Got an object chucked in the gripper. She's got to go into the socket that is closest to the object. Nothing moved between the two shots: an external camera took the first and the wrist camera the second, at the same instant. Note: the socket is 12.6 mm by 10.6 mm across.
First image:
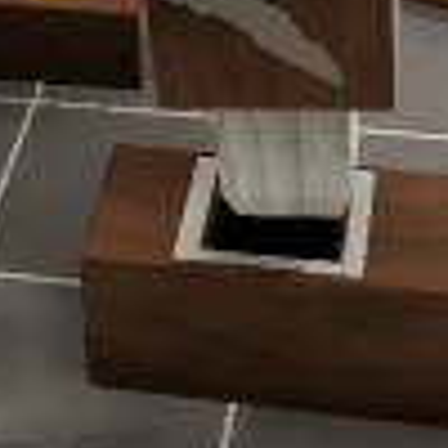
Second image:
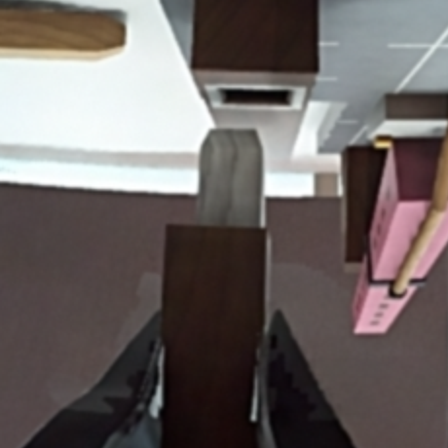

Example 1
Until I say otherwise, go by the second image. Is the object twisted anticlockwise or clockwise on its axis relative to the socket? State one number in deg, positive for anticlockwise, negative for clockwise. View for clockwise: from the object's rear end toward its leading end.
2

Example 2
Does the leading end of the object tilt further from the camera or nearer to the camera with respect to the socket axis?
further

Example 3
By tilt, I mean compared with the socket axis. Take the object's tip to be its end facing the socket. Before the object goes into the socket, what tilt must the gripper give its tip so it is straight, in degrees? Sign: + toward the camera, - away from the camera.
+4°

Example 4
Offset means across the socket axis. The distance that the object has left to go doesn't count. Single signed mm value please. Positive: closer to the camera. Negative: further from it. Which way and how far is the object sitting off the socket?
-2

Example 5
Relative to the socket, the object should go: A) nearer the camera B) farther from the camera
A

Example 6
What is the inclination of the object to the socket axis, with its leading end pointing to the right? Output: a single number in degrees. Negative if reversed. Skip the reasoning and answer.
1

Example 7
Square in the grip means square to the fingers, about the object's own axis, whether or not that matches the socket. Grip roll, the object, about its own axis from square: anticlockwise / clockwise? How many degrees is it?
0°

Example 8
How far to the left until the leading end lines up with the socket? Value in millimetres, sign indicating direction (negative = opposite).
-3

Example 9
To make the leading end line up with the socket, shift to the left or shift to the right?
right

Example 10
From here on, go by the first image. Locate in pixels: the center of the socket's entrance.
(276, 213)

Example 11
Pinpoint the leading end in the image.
(293, 190)

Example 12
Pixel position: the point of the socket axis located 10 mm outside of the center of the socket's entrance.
(278, 133)

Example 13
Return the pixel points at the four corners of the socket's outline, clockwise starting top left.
(217, 171), (350, 183), (339, 259), (200, 245)

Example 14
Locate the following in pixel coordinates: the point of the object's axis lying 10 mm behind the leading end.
(287, 105)

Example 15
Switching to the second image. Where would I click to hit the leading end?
(234, 135)

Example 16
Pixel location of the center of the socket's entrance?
(256, 98)

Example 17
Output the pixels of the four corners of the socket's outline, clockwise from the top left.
(219, 88), (292, 90), (289, 106), (223, 105)

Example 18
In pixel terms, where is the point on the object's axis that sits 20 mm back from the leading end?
(230, 256)

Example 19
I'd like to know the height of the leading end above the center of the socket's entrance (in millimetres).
6

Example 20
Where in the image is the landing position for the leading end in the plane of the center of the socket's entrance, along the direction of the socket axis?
(236, 99)

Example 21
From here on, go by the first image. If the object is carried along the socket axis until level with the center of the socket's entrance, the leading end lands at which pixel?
(291, 238)

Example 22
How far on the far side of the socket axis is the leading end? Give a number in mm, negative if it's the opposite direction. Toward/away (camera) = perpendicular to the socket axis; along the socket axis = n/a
-4

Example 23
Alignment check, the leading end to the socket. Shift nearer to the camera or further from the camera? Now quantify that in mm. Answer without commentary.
4 mm further
